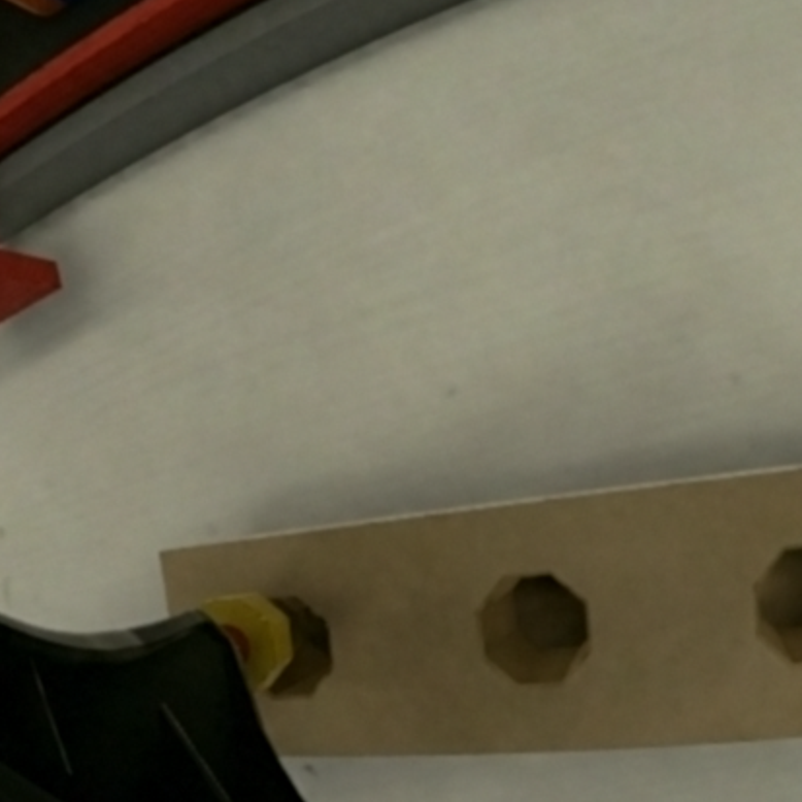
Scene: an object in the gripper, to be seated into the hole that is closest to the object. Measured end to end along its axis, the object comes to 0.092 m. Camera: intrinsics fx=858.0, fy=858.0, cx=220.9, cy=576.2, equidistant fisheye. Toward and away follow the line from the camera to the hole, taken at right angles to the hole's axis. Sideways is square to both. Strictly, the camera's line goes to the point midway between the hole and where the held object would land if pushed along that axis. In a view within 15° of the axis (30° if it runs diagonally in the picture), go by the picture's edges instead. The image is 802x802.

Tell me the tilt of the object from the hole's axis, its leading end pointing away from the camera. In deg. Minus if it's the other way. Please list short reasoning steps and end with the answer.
Leading end at (269, 631)
20 mm back along its center line: (241, 642)
If it were straight, that would be at (227, 647)
The difference has a component of 13.9 px closer to the camera
At about 3.82 px/mm, that's 13.9 / 3.82 = 3.6 mm
Its back end leans asin(3.6 / 20) = 10° that way, so its leading end points farther from the camera
Answer: 10

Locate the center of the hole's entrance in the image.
(284, 649)

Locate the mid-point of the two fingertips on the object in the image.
(150, 619)

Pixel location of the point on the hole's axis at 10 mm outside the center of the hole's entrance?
(265, 657)

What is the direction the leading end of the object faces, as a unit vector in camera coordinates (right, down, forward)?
[0.35, -0.07, 0.93]

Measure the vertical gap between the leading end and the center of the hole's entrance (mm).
4.0

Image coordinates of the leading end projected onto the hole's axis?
(276, 652)

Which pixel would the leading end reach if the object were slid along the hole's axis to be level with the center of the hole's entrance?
(276, 628)
